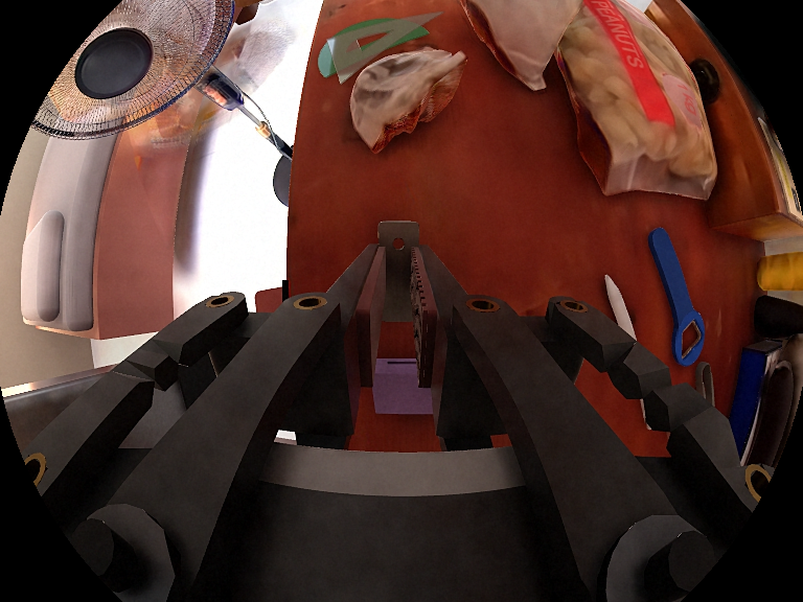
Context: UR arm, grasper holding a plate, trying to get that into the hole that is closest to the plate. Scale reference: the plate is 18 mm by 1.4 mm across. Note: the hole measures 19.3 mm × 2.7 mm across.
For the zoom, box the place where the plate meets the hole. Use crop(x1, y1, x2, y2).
crop(300, 190, 530, 420)
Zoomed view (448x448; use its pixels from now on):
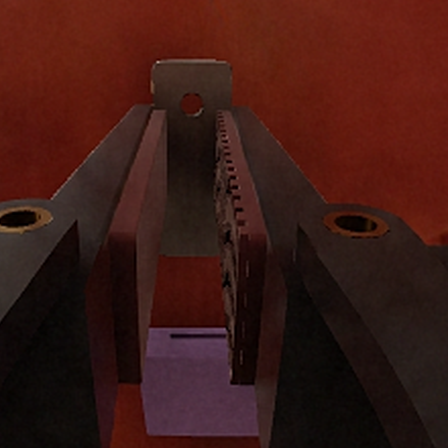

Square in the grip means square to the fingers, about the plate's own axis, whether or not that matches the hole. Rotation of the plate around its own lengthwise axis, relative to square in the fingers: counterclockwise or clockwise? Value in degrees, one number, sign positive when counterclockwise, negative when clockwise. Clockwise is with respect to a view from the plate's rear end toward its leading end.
2

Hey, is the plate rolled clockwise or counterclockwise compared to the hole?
counterclockwise

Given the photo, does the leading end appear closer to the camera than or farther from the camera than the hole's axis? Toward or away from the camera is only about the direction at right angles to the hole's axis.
closer

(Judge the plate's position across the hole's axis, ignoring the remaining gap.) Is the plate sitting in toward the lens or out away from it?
in

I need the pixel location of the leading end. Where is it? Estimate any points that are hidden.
[190, 255]

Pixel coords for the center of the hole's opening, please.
[204, 336]

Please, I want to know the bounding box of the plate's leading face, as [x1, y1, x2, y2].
[155, 254, 225, 257]

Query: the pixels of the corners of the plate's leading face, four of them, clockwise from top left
[156, 254], [225, 254], [225, 256], [155, 257]

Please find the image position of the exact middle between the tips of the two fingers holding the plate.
[191, 157]

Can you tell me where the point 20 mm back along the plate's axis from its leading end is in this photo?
[191, 179]

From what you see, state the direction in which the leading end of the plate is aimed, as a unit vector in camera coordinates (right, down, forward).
[-0.01, 0.93, 0.37]

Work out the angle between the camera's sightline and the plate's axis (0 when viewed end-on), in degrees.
64

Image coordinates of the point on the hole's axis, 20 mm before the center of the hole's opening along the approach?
[200, 271]

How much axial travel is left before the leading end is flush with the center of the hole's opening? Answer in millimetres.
25.7 mm

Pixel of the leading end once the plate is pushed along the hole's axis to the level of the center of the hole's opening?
[196, 341]

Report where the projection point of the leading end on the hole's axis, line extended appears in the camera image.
[199, 251]

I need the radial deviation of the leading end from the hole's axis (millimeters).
3.3
